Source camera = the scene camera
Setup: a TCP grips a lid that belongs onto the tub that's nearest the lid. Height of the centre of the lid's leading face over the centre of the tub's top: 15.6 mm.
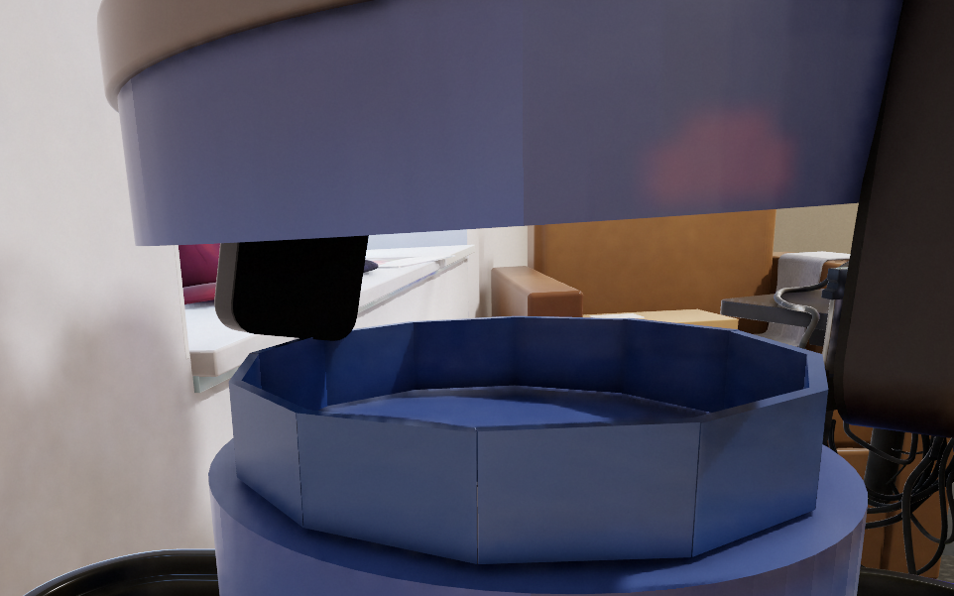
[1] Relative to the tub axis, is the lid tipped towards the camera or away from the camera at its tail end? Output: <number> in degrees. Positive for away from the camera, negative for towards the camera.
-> 0

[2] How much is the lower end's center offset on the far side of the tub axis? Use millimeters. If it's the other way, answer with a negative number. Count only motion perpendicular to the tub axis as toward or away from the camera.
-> -9.0

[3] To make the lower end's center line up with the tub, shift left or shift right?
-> right

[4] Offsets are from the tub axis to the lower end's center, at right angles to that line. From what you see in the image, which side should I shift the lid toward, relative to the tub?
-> The right

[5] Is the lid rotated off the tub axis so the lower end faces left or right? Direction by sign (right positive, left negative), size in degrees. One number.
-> 0

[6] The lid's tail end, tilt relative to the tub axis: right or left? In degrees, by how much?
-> 0°

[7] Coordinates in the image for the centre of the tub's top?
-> [502, 352]

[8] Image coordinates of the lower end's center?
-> [493, 221]

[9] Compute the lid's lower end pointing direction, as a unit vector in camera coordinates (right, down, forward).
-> [0.07, 0.97, 0.22]

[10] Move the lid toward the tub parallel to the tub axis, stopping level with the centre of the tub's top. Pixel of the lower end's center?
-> [494, 367]
